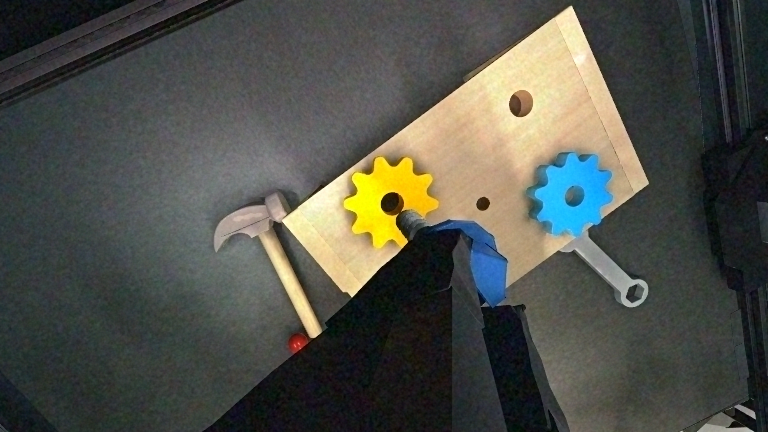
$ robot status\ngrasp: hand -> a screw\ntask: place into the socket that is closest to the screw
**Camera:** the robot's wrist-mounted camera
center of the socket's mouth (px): (392, 204)
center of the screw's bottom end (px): (406, 220)
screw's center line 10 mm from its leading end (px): (413, 228)
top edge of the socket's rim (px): (392, 192)
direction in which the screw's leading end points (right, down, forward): [-0.25, -0.35, 0.90]
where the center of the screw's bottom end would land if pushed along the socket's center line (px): (395, 208)
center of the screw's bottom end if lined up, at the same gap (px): (402, 214)
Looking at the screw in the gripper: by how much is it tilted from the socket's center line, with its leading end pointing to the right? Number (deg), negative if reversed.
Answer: -7
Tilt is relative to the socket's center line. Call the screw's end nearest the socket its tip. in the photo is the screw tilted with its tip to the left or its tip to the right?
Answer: left
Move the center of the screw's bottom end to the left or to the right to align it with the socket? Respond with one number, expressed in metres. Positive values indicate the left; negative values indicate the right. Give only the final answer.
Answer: 0.0018
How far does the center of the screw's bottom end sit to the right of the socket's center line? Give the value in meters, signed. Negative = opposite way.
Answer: 0.0018
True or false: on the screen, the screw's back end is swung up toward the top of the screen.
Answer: False
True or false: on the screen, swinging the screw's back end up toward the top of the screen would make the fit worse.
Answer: False
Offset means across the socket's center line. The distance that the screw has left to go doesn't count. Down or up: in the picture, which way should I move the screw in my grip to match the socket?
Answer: up
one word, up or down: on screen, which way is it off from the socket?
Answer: down
